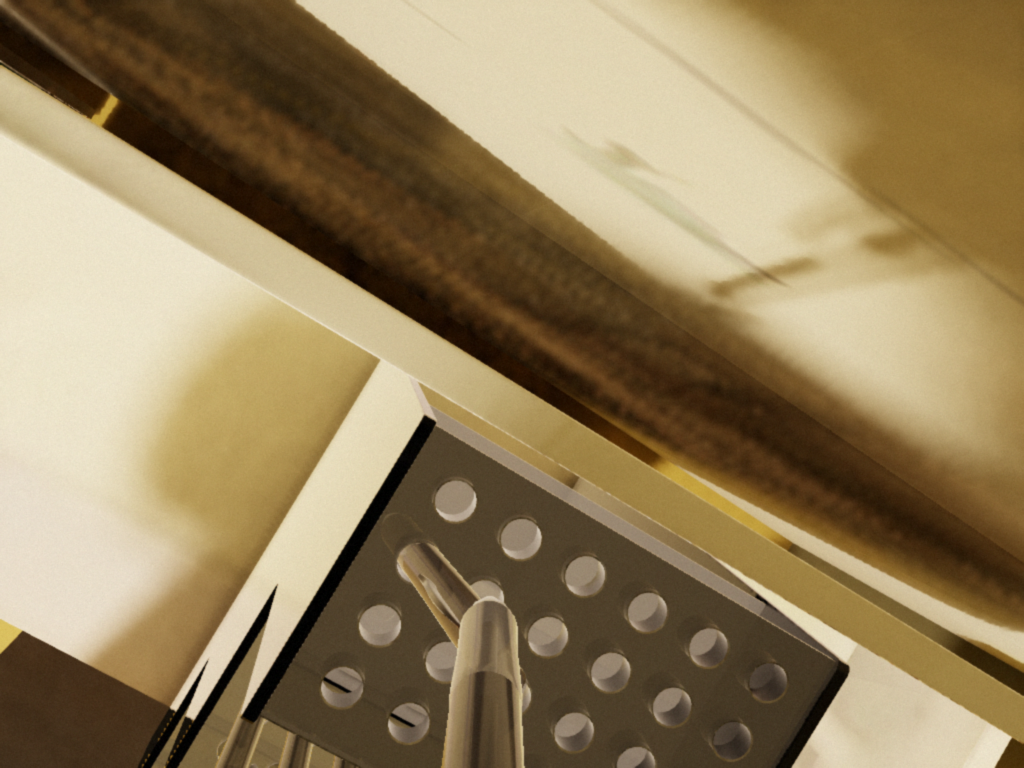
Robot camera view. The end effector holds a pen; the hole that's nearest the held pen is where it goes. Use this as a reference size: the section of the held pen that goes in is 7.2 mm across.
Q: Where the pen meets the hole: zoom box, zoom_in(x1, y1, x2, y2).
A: zoom_in(320, 400, 610, 690)
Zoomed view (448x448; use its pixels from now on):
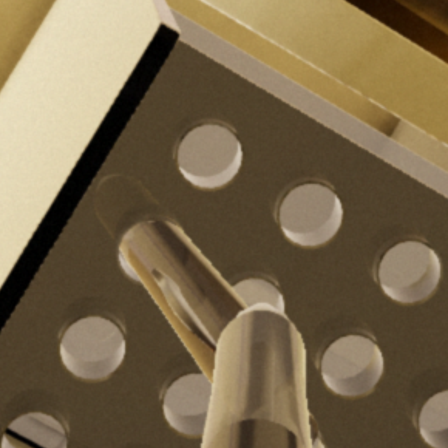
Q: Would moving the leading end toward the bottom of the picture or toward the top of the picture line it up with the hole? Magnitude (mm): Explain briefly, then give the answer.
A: Leading end at (262, 315), hole at (209, 156)
Gap along the axis ≈ 71.0 mm
Pushed straight in, it lands at (209, 195)
Its miss has a component of 39.1 px toward the bottom of the picture
Scale that way ≈ 5.79 px/mm
Offset = 39.1 / 5.79 = 6.8 mm
Answer: Up, 6.8 mm
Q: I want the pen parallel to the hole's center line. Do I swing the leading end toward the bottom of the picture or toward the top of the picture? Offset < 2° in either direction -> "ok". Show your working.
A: Leading end at (262, 315)
30 mm back along its center line: (259, 389)
If it were straight, that would be at (296, 392)
The difference has a component of 4.4 px toward the top of the picture
At about 8.82 px/mm, that's 4.4 / 8.82 = 0.5 mm
Its back end leans asin(0.5 / 30) = 1° that way, so its leading end points toward the bottom of the picture
Answer: ok
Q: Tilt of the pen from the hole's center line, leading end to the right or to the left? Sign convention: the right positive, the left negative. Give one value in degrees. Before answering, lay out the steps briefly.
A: Leading end at (262, 315)
30 mm back along its center line: (259, 389)
If it were straight, that would be at (296, 392)
The difference has a component of 36.7 px to the left
At about 8.98 px/mm, that's 36.7 / 8.98 = 4.1 mm
Its back end leans asin(4.1 / 30) = 8° that way, so its leading end points to the right
Answer: 8
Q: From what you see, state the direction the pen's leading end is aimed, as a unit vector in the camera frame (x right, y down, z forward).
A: [-0.01, -0.07, 1.00]
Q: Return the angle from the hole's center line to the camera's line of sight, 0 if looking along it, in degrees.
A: 12°
